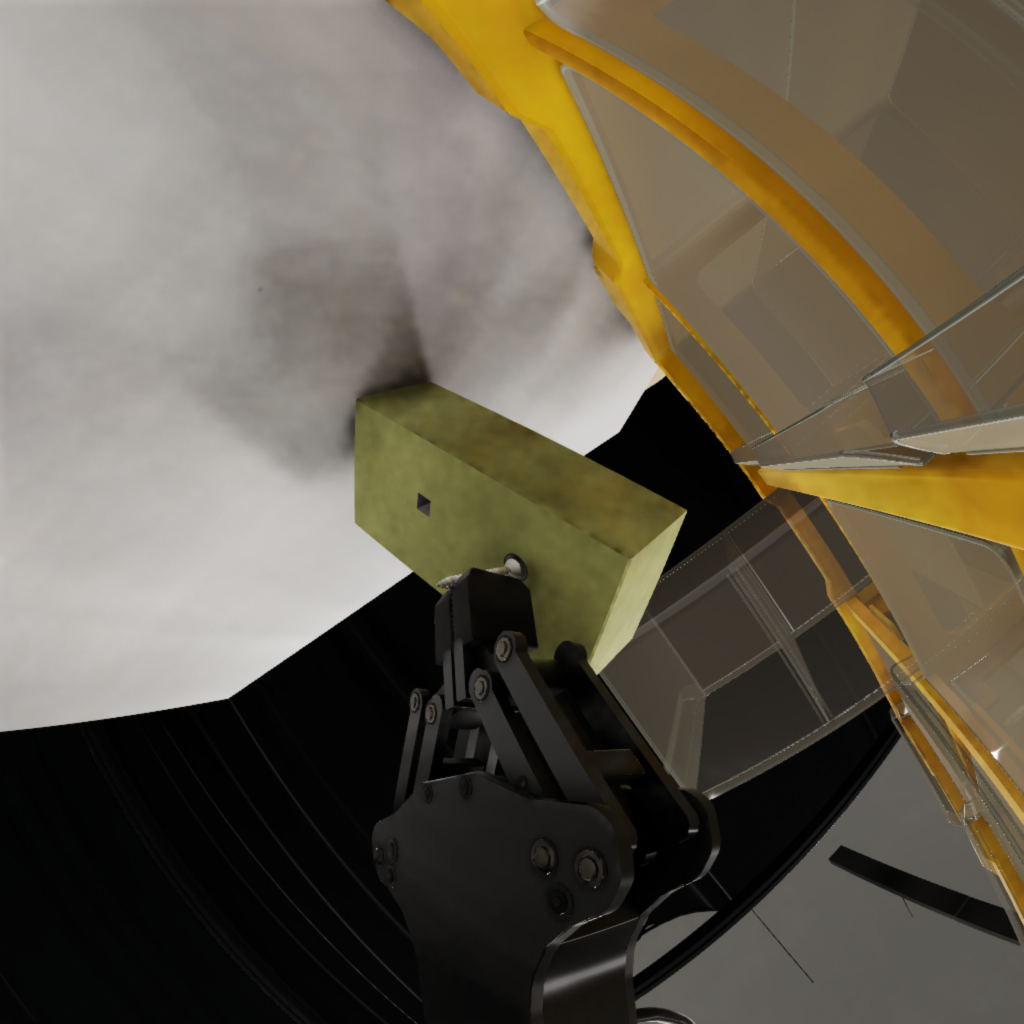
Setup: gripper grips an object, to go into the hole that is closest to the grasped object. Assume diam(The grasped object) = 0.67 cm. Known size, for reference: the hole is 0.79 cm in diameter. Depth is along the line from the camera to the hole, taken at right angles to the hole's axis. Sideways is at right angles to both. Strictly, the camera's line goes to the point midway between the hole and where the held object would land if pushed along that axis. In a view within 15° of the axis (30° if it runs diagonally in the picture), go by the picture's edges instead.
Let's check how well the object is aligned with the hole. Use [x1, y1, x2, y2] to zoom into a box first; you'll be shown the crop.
[410, 500, 580, 670]
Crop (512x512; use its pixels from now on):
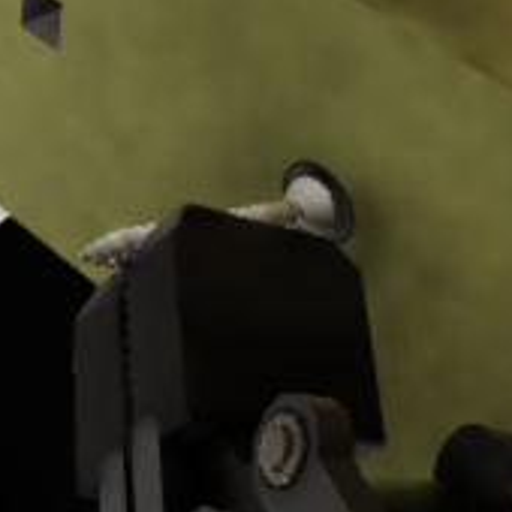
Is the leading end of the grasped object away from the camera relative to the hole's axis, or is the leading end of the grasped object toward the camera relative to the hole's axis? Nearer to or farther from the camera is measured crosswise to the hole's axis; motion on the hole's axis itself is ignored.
Toward
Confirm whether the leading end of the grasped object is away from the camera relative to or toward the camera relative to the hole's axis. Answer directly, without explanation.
Toward
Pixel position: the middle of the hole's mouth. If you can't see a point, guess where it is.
[317, 203]
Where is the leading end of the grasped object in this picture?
[312, 213]
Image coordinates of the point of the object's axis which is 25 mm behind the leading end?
[84, 256]
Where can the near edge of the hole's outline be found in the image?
[342, 188]
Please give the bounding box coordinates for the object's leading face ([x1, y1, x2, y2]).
[287, 176, 338, 249]
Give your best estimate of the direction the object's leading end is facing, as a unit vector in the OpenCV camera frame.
[0.72, -0.06, 0.69]
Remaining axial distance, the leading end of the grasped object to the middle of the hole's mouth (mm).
3 mm
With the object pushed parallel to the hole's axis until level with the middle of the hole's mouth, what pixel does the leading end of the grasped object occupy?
[334, 199]
